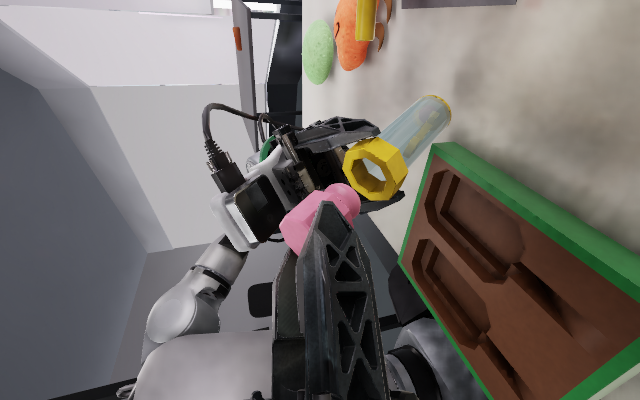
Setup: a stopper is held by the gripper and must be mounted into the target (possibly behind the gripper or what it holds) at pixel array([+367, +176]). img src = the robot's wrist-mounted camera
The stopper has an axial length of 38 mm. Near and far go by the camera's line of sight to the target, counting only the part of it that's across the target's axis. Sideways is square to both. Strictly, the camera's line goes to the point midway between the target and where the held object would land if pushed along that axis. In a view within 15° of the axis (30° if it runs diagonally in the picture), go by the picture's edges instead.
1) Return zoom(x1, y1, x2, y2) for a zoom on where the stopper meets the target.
zoom(260, 120, 410, 270)
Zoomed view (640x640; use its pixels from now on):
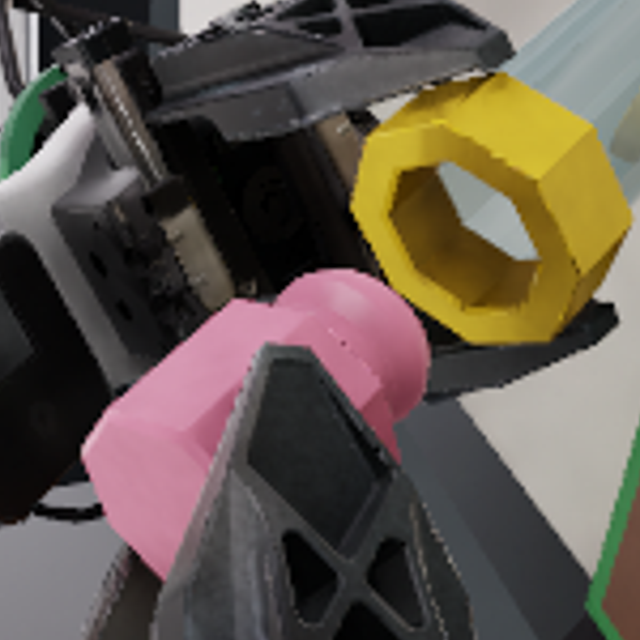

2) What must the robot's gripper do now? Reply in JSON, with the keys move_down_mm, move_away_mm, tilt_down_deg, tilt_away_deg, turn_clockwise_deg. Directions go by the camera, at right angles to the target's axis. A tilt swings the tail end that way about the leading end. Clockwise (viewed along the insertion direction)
{"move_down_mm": -0.2, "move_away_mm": 1.6, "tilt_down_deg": -1, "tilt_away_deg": 6, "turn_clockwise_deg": 0}

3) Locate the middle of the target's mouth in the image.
(457, 241)

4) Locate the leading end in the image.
(366, 331)

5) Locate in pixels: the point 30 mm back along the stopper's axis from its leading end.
(220, 477)

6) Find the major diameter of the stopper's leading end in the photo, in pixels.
157 px

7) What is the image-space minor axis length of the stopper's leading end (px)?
100 px

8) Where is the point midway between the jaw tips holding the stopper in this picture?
(225, 417)

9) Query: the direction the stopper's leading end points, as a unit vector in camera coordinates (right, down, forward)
[0.60, -0.55, 0.58]

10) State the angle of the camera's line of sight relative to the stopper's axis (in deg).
50 degrees

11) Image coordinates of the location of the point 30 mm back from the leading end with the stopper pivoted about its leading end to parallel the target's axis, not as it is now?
(209, 483)
